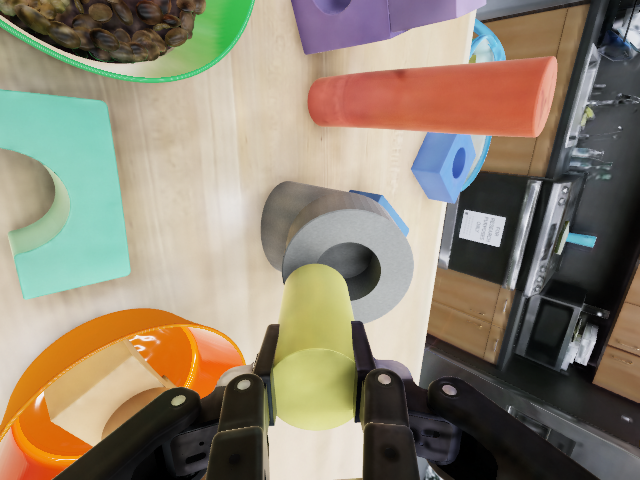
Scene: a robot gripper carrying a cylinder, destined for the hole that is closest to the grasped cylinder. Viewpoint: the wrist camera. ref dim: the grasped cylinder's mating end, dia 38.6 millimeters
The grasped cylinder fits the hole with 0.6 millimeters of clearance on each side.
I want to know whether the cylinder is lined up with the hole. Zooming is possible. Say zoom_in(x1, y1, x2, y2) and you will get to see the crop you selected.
zoom_in(170, 190, 410, 430)
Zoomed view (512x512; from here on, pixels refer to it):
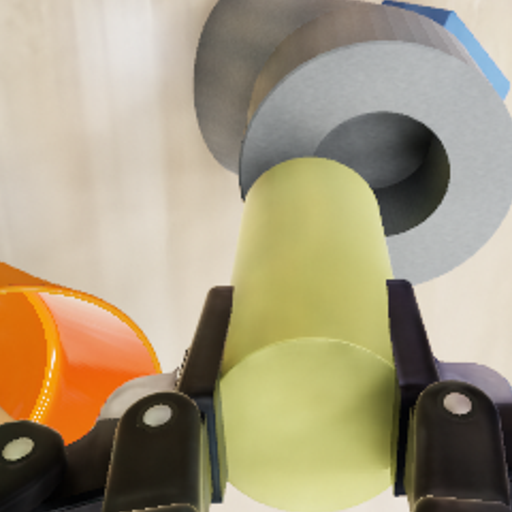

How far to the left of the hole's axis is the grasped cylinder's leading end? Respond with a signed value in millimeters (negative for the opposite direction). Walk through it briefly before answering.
Leading end at (311, 219), hole at (379, 176)
Gap along the axis ≈ 5.5 mm
Pushed straight in, it lands at (310, 209)
Its miss has a component of 71.7 px to the left
Scale that way ≈ 3.53 px/mm
Offset = 71.7 / 3.53 = 20.3 mm
Answer: 20.3

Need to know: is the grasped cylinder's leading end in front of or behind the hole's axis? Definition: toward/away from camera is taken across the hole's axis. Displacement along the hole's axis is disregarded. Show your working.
Leading end at (311, 219), hole at (379, 176)
Gap along the axis ≈ 5.5 mm
Pushed straight in, it lands at (310, 209)
Its miss has a component of 25.6 px away from the viewer
Scale that way ≈ 3.08 px/mm
Offset = 25.6 / 3.08 = 8.3 mm
Answer: Behind

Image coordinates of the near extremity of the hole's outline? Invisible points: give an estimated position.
(374, 111)

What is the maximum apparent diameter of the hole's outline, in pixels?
141 px

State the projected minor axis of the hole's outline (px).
124 px

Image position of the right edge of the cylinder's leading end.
(380, 213)

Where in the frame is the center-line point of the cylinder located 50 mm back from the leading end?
(311, 338)

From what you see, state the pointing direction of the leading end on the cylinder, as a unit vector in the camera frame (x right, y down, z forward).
[-0.01, -0.34, 0.94]

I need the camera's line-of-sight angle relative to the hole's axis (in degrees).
29°
